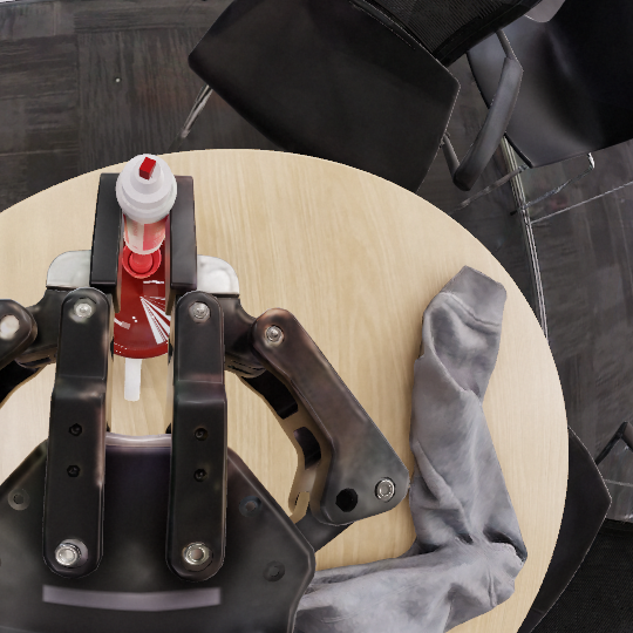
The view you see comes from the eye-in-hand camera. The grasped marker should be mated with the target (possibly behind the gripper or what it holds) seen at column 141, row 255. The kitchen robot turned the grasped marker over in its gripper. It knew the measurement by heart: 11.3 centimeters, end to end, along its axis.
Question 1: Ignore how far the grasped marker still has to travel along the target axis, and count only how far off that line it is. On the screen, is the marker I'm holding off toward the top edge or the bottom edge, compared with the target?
top
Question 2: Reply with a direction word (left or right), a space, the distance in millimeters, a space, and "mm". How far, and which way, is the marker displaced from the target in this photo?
right 0.9 mm
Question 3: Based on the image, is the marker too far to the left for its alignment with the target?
No
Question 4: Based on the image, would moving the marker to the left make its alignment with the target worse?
No
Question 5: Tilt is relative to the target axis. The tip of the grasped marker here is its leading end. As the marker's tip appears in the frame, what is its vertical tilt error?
Tip tilted up
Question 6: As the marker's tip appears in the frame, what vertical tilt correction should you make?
Tip tilted down
